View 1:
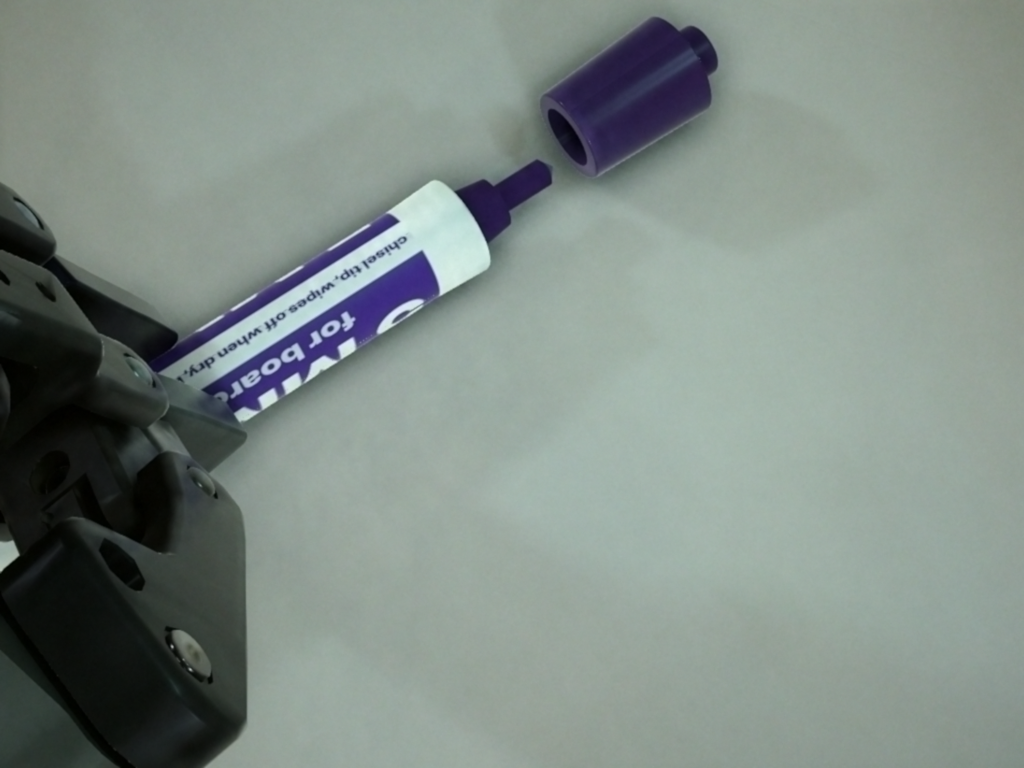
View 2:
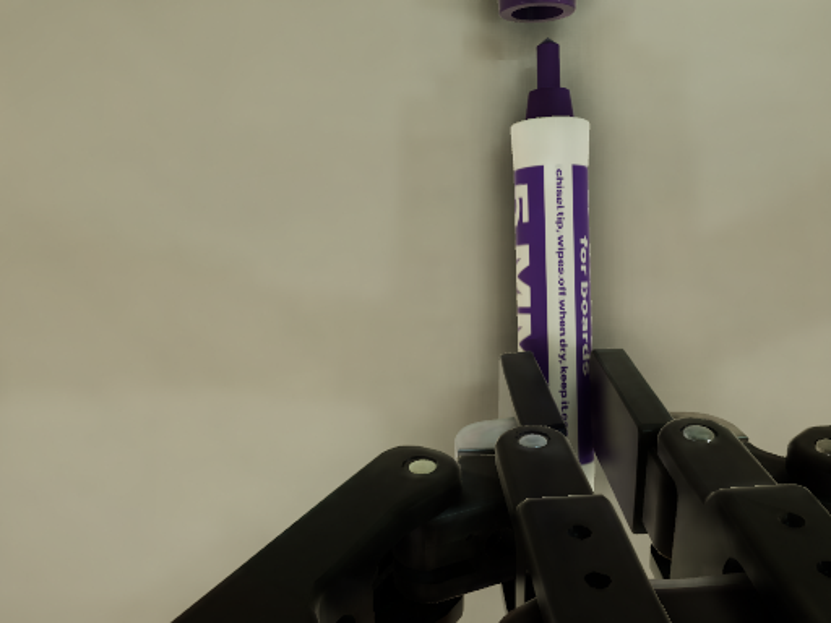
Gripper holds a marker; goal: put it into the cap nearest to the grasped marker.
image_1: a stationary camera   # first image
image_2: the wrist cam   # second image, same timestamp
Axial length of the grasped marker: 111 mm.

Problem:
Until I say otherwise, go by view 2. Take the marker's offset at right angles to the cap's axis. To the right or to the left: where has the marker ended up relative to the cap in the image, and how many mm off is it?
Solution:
To the right, 2.3 mm
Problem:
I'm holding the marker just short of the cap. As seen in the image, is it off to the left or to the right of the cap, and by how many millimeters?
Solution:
To the right, 2.3 mm
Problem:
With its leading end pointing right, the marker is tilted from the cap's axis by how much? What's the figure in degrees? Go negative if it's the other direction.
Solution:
-1
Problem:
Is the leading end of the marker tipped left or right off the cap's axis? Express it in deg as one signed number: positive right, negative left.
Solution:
-1
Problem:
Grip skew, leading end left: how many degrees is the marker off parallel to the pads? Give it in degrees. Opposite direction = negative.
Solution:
-1
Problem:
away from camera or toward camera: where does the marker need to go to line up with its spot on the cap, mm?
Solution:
toward camera, 1.5 mm
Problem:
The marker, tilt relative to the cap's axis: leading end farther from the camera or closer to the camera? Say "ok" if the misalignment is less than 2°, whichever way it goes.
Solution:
farther
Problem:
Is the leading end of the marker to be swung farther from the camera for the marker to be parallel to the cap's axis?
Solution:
no
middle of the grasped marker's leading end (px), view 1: x=552, y=166
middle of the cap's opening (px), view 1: x=567, y=137
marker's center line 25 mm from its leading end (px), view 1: x=431, y=242
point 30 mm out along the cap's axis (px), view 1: x=421, y=233
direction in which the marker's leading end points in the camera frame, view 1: [0.80, -0.54, 0.25]
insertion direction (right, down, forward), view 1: [0.81, -0.56, 0.18]
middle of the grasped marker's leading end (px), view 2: x=547, y=37
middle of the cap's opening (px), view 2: x=537, y=13
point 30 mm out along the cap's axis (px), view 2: x=537, y=153
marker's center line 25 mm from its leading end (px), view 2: x=550, y=151
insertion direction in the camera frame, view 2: [-0.02, -1.00, -0.10]
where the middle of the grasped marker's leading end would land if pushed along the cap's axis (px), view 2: x=547, y=14
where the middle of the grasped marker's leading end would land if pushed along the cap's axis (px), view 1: x=575, y=150
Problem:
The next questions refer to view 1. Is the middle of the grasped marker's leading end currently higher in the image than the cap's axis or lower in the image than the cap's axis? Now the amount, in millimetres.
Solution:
2.7 mm lower
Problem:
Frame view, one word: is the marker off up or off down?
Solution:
down
